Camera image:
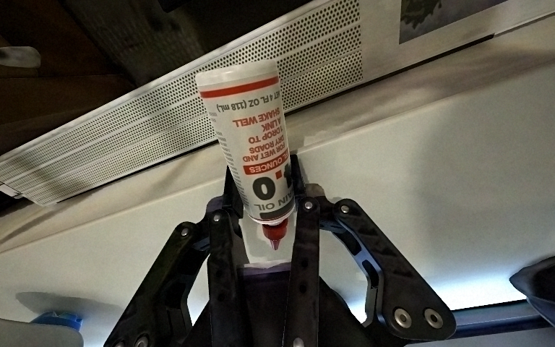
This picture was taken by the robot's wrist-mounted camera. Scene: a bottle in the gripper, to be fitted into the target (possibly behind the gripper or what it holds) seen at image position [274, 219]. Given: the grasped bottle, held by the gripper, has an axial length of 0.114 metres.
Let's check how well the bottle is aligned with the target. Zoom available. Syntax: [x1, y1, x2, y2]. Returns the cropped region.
[220, 130, 330, 240]
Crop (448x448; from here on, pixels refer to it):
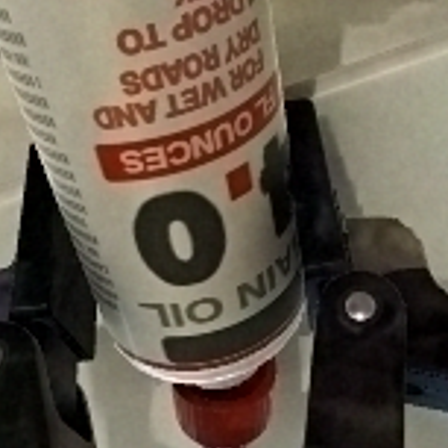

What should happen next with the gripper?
Tilt the bottle's back end 9 degrees right, pivoting on its leading end. Then slide it straight in.
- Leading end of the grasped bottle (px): (221, 354)
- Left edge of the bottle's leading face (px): (179, 359)
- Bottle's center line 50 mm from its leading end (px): (173, 167)
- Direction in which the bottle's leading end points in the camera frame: [0.16, 0.81, 0.56]
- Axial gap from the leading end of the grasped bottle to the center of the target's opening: 3 mm
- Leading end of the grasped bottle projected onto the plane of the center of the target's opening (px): (222, 364)
